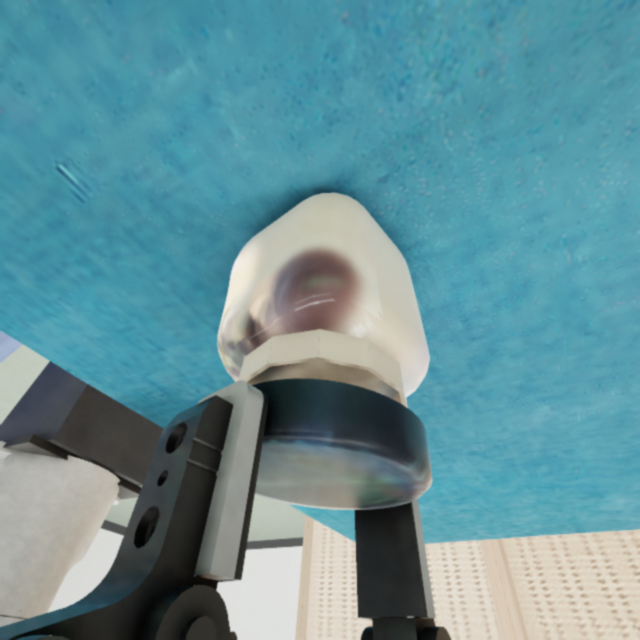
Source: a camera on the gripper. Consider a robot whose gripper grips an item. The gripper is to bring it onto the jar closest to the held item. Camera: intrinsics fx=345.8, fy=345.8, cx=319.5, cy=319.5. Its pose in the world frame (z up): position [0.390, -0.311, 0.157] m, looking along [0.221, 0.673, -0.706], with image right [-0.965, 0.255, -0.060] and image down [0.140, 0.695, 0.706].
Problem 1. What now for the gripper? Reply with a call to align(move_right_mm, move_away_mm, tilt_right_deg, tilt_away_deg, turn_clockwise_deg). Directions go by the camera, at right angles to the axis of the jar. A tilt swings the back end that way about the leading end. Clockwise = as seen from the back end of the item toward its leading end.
align(0.5, 5.2, 3, -4, 0)

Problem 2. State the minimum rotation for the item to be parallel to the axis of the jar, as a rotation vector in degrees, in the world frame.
[3, -4, 0]

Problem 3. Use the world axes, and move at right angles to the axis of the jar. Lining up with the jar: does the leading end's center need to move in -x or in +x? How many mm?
+x, 1 mm

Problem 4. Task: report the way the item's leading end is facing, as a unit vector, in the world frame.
[-0.07, -0.05, -1.00]

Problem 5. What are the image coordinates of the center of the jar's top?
[320, 412]

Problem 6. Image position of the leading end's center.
[317, 434]

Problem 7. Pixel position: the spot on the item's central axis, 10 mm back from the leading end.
[313, 466]

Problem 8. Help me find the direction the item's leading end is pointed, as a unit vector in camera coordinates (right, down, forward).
[0.11, -0.75, 0.65]

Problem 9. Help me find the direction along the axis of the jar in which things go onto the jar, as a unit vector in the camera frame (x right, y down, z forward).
[0.06, -0.71, 0.71]

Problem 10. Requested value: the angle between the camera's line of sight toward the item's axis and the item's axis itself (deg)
67°

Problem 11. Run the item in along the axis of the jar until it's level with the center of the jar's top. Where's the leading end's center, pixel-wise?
[319, 404]

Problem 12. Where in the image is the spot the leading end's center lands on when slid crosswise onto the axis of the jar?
[318, 442]
